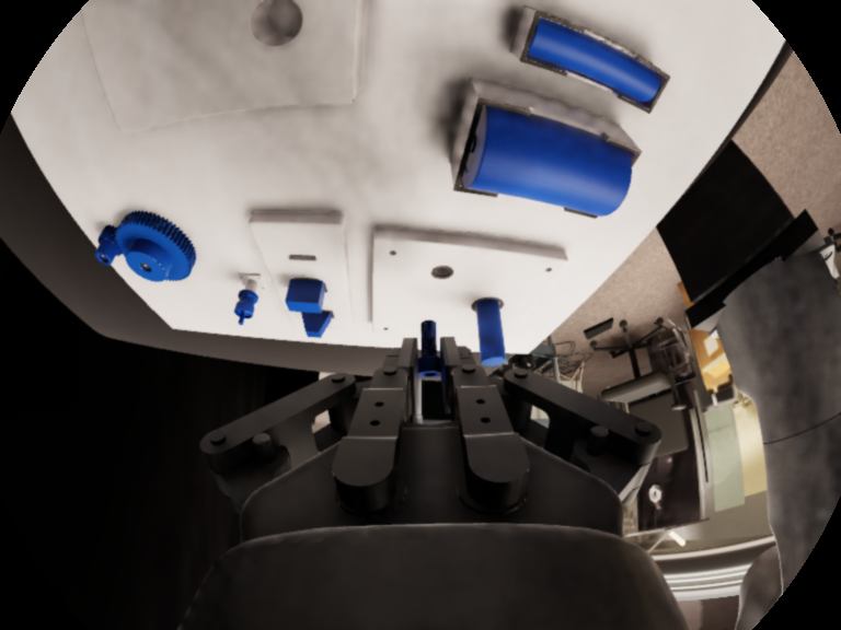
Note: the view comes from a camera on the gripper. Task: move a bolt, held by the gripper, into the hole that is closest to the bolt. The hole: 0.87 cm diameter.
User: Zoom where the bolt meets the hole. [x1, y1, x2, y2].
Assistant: [350, 240, 510, 400]
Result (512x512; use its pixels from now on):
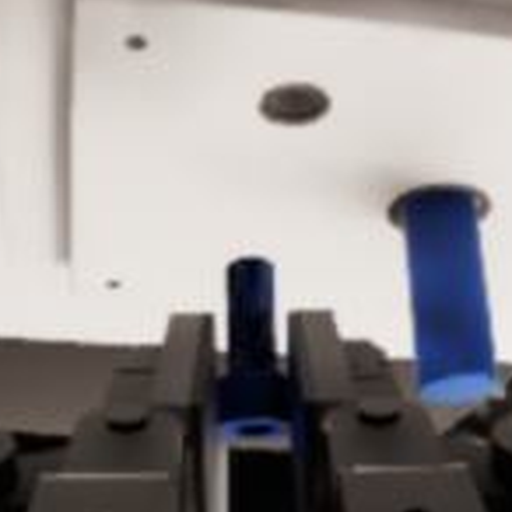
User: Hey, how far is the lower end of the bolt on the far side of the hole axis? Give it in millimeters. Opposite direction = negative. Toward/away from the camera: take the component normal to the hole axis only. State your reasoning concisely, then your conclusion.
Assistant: Leading end at [249, 265], hole at [294, 105]
Gap along the axis ≈ 29.5 mm
Pushed straight in, it lands at [248, 121]
Its miss has a component of 15.0 px away from the camera
Scale that way ≈ 3.26 px/mm
Offset = 15.0 / 3.26 = 4.6 mm
Answer: 4.6
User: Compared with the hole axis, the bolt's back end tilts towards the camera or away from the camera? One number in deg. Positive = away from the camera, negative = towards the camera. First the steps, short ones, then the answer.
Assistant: If it were straight, the bolt would be seen about 63° from end-on
It's seen about 65° from end-on
Its back end leans 65 - 63 = 2° away from the camera, so its leading end points towards the camera
Answer: 2
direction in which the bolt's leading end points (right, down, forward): [-0.01, -0.90, 0.44]
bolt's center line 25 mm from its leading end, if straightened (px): [251, 407]
